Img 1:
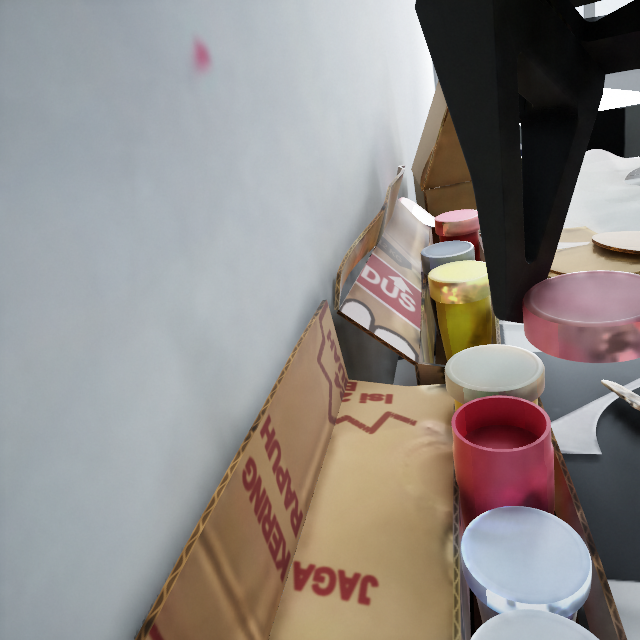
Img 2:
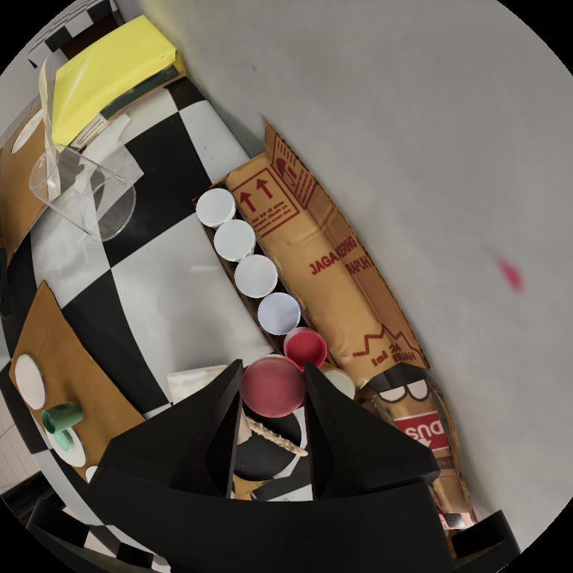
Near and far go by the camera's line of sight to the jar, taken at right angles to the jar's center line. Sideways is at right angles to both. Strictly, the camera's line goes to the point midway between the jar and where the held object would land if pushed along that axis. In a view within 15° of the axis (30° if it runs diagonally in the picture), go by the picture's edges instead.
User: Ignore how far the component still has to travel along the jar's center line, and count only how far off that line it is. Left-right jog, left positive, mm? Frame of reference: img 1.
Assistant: 22.2 mm
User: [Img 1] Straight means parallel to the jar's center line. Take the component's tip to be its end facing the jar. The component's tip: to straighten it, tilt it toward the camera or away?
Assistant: Toward, by 2°.
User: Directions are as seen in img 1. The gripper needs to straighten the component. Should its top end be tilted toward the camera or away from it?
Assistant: away
